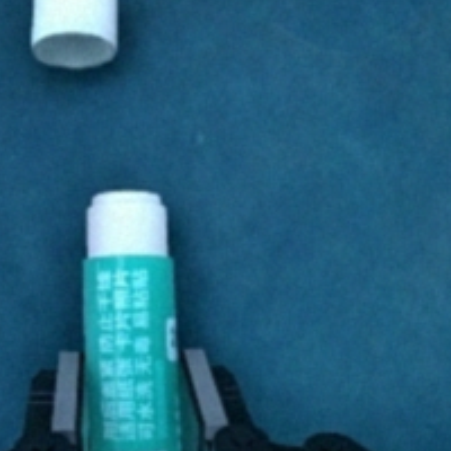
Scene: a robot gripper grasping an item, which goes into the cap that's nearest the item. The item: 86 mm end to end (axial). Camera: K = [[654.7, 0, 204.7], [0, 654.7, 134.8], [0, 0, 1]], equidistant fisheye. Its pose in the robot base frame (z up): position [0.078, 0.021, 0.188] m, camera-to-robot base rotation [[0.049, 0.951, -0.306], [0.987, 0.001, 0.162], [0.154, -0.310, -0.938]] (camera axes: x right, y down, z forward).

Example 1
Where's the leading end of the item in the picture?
[126, 198]
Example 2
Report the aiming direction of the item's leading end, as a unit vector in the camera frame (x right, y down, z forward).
[-0.05, -0.95, 0.30]
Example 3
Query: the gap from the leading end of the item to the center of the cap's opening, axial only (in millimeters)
43.9 mm
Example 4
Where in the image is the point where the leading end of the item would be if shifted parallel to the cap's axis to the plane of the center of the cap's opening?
[124, 51]
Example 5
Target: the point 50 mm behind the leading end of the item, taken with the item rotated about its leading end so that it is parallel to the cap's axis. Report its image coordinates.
[132, 383]
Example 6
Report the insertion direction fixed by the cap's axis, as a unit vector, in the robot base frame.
[-1.00, 0.00, 0.00]
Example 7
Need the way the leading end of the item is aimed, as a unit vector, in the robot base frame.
[-1.00, 0.00, 0.01]
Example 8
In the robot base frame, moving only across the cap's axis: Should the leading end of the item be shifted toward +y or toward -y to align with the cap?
-y
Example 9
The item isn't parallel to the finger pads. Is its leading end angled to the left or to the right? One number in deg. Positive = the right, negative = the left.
-0.5
